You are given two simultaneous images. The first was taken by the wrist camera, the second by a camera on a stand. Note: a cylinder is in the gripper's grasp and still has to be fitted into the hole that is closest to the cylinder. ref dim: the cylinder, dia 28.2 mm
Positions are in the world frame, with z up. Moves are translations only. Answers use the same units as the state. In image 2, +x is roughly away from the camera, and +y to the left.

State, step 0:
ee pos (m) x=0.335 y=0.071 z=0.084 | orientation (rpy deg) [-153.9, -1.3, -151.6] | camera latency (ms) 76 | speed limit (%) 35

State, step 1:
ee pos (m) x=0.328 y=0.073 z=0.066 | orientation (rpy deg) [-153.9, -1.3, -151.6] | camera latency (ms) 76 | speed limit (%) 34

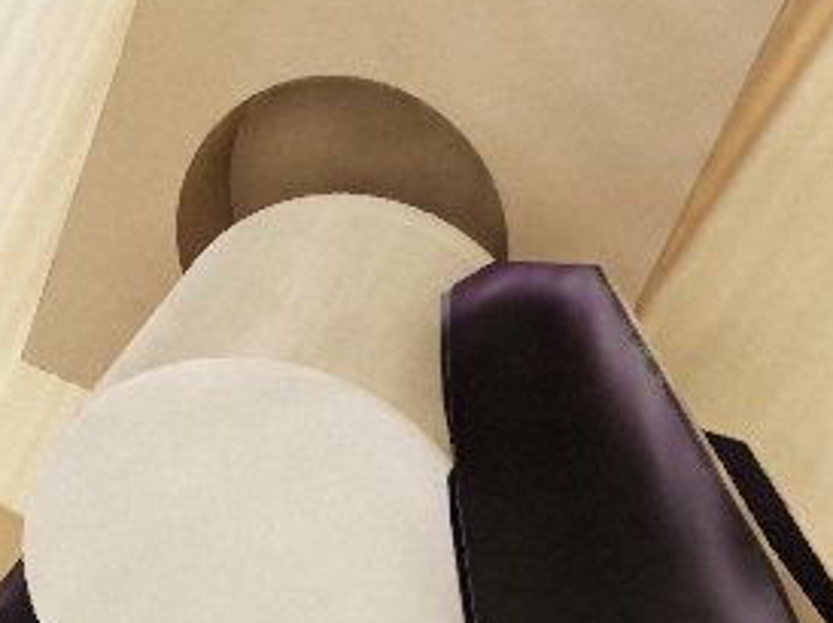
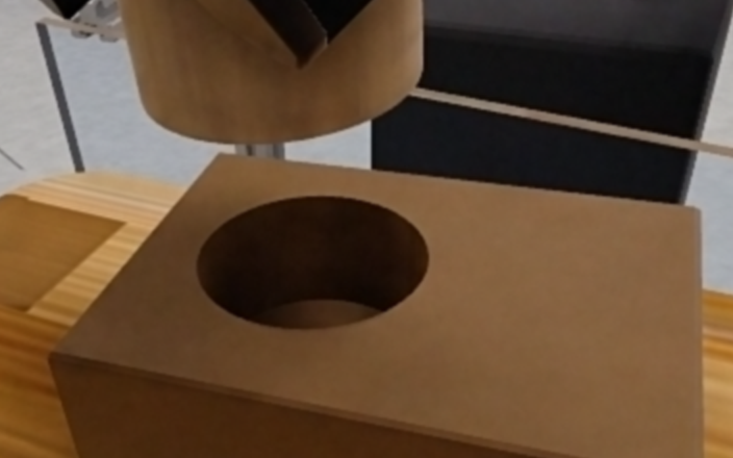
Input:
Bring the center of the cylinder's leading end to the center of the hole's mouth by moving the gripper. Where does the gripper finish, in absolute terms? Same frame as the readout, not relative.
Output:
x=0.334 y=0.070 z=0.040
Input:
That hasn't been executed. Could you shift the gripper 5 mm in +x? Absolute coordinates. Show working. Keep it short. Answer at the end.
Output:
Now at x=0.328 y=0.073 z=0.066
Move by x=0.005 y=0.000 z=0.000
x: 0.328 + 0.005 = 0.333
y: 0.073 + 0.000 = 0.073
z: 0.066 + 0.000 = 0.066
So: x=0.333 y=0.073 z=0.066
